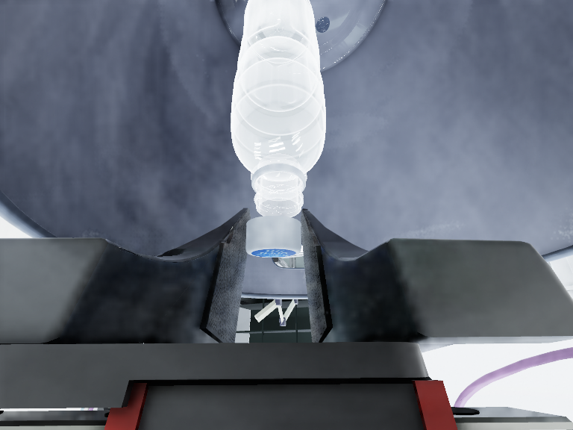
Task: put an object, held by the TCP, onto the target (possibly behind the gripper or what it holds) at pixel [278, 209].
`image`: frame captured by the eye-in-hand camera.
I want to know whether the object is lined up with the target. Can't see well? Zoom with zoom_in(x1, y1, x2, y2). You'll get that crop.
zoom_in(230, 190, 330, 290)
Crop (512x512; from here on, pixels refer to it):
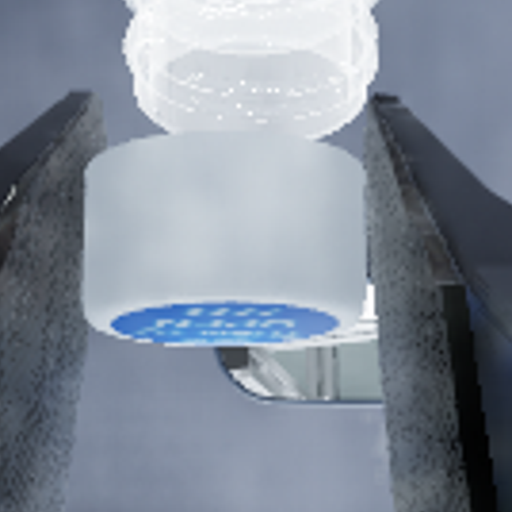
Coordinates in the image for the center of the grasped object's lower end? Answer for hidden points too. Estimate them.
(225, 177)
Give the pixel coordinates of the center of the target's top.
(251, 97)
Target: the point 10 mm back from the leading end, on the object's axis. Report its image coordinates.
(225, 265)
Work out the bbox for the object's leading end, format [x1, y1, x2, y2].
[84, 129, 364, 215]
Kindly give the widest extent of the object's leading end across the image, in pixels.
280
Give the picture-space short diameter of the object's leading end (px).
86
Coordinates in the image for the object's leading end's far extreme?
(226, 215)
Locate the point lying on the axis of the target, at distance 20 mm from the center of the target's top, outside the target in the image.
(252, 274)
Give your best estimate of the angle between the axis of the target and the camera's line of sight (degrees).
60
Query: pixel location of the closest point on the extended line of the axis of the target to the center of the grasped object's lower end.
(251, 138)
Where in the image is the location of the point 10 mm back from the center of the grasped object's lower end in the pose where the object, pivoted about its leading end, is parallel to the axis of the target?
(225, 261)
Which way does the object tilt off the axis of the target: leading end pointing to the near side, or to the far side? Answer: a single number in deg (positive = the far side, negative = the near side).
-8
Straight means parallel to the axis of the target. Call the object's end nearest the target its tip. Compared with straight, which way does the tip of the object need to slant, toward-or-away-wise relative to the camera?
Away from the camera
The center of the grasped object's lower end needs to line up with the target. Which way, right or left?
right
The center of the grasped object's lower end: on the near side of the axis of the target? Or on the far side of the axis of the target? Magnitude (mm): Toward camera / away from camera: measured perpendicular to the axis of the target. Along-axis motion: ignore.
9 mm to the far side
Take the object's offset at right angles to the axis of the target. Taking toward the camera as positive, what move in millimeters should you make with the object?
9 mm
